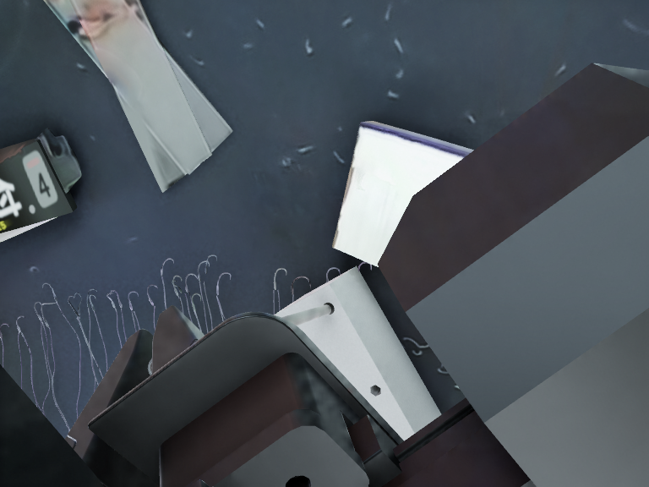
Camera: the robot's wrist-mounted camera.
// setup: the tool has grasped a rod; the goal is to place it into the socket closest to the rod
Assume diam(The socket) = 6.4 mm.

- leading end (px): (326, 309)
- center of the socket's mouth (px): (328, 308)
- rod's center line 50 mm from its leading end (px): (309, 315)
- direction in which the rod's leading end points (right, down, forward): [0.15, 0.03, 0.99]
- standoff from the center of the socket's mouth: 2.0 mm
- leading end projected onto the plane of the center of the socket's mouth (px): (327, 308)
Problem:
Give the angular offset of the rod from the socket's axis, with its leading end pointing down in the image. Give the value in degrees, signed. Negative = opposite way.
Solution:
+13
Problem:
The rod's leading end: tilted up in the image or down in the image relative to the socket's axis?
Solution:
down
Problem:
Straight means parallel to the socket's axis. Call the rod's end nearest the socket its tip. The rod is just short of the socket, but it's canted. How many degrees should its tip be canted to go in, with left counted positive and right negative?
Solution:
-12°
